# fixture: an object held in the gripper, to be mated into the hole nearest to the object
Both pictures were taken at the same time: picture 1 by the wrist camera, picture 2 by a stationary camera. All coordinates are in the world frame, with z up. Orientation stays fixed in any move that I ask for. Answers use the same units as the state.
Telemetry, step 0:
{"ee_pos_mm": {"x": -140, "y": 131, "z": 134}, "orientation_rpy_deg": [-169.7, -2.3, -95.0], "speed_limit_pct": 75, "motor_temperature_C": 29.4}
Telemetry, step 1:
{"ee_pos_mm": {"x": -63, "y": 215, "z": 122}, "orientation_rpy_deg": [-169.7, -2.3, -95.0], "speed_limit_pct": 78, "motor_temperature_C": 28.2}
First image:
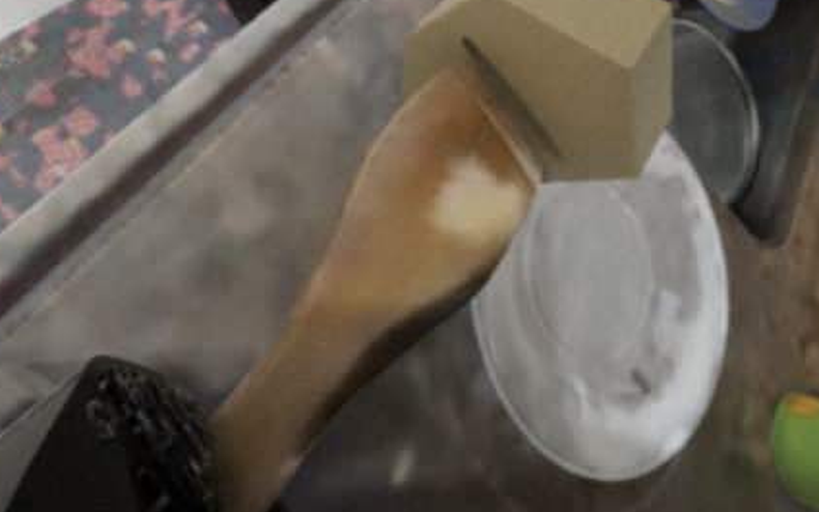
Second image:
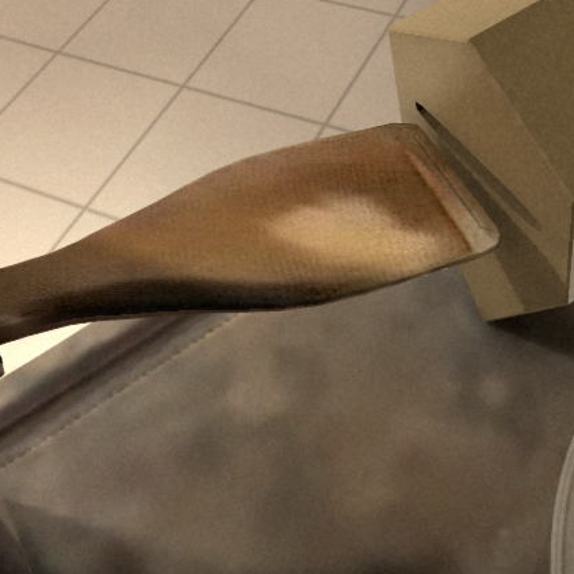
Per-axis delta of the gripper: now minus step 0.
{"x": 77, "y": 84, "z": -12}
